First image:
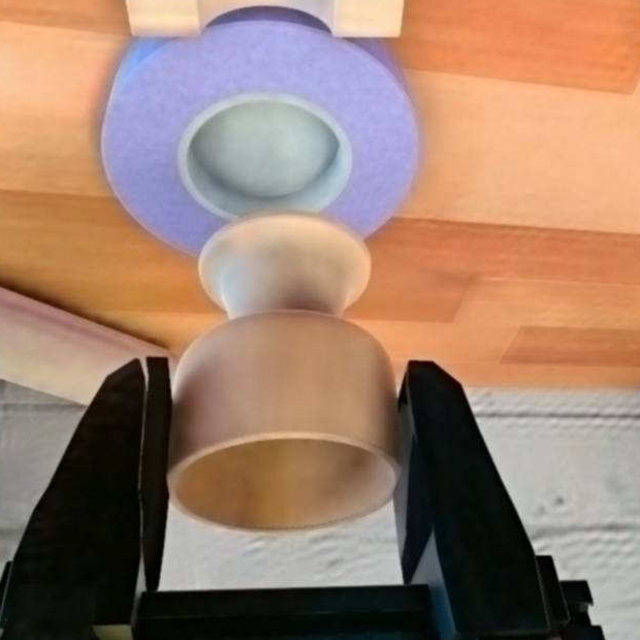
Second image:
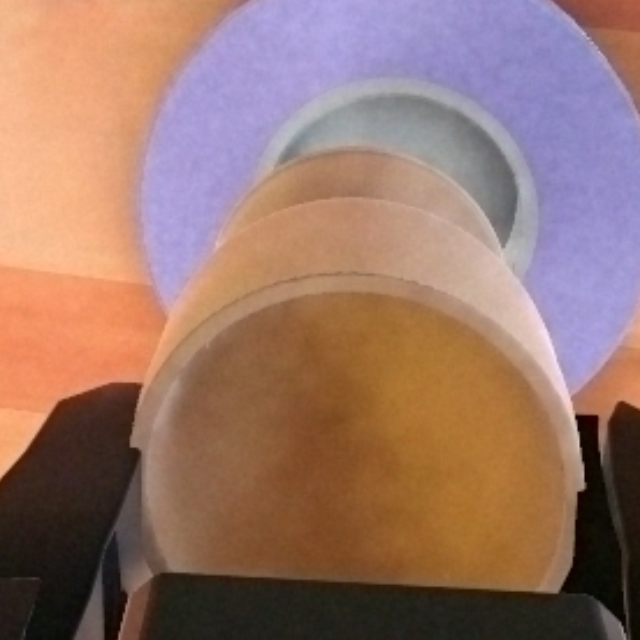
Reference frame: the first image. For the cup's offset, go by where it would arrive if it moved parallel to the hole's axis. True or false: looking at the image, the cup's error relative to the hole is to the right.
True

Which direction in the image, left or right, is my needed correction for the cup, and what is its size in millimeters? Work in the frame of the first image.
Left, 4.6 mm

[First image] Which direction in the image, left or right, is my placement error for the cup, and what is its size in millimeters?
Right, 4.6 mm

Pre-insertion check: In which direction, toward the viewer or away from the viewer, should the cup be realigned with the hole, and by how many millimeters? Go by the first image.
Toward the viewer, 2.3 mm

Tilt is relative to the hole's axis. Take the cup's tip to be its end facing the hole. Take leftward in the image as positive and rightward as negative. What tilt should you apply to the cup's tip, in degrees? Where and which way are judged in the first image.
2°

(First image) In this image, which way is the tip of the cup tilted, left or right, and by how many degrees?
Right, 2 degrees

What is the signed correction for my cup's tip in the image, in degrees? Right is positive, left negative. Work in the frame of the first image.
-2°
